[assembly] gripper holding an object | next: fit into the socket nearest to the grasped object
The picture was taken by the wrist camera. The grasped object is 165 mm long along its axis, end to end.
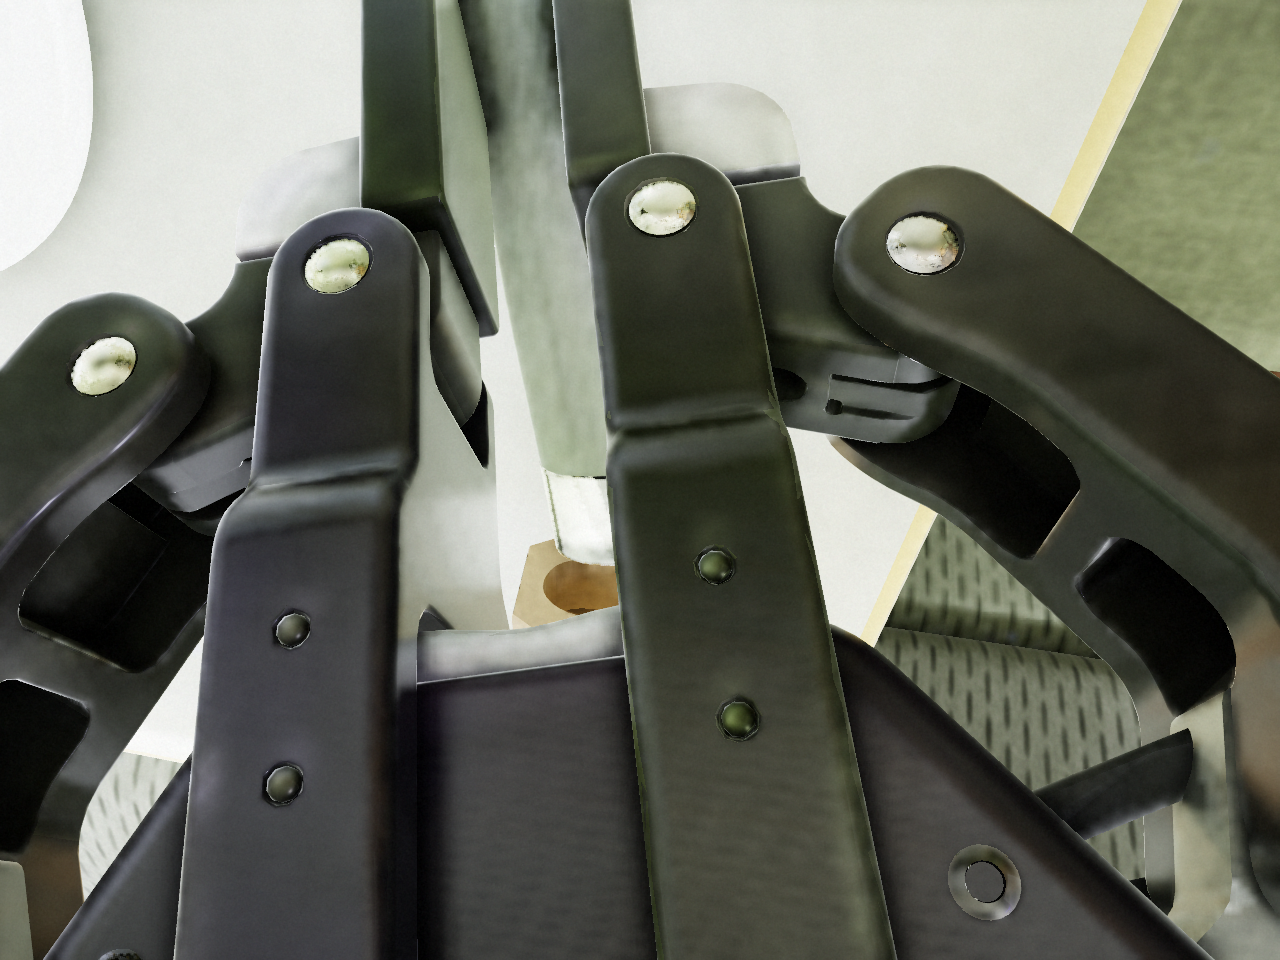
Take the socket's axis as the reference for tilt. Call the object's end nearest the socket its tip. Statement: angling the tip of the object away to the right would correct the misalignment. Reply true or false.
false

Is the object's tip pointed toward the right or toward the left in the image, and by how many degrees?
Toward the right, 9.9°

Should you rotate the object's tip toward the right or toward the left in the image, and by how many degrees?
Toward the left, 9.9°

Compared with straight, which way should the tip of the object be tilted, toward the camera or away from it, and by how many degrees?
Away from the camera, 14.0°

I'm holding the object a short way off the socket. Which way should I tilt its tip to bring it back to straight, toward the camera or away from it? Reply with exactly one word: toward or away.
away

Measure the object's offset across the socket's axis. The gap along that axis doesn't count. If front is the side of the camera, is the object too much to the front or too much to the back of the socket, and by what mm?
Too much to the front, 3 mm.

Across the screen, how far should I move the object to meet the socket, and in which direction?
2 mm to the left

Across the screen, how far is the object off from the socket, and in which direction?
2 mm to the right

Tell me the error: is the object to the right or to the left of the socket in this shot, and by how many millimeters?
To the right, 2 millimeters
